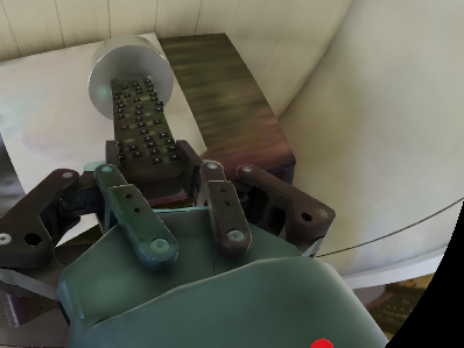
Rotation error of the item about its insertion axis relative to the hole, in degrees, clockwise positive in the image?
-10
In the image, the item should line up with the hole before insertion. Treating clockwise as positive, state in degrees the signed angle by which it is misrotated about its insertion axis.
-10°
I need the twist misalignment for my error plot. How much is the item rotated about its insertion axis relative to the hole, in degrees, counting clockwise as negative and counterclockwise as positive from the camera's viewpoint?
10°
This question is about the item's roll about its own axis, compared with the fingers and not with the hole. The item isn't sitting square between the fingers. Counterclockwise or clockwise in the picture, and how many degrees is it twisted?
Counterclockwise, 15°
